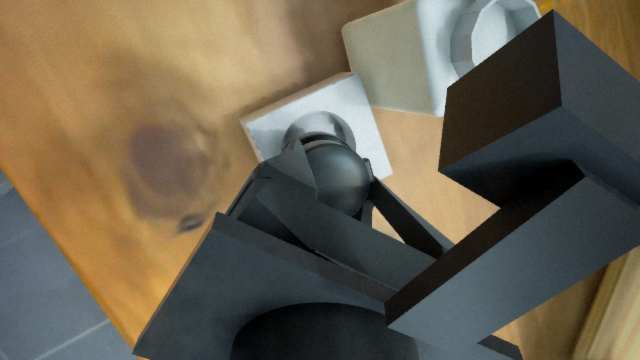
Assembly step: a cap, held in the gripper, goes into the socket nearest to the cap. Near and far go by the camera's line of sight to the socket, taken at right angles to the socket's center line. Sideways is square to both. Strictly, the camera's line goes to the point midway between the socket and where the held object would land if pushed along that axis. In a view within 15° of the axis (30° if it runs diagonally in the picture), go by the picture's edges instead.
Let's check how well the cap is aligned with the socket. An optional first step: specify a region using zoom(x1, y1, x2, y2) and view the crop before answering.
zoom(200, 40, 410, 250)
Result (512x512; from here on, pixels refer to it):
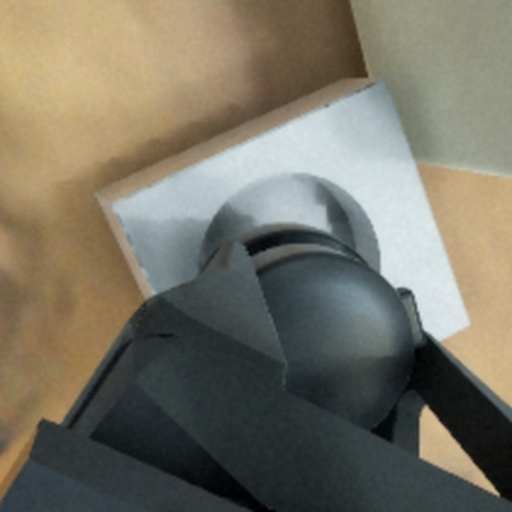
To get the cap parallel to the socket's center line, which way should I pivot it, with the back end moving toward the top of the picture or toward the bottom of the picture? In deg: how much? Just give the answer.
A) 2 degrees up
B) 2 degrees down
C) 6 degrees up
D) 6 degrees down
C
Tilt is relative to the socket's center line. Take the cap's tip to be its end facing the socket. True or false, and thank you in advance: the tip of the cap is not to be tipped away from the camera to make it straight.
True
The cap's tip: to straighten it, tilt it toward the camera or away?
Toward, by 3°.
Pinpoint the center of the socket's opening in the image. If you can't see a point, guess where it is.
(292, 269)
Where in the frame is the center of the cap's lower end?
(281, 315)
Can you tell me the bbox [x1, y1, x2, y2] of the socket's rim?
[198, 172, 380, 361]
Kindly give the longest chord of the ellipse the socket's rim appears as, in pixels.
190 px
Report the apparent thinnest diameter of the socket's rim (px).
180 px
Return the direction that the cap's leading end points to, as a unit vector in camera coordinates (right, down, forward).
[-0.22, -0.30, 0.93]
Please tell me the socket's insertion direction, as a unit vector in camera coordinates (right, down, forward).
[-0.32, -0.23, 0.92]
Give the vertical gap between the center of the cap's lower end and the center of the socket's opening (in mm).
8 mm
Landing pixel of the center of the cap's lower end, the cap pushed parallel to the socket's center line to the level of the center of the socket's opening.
(271, 308)
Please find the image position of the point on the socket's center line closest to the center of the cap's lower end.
(303, 274)
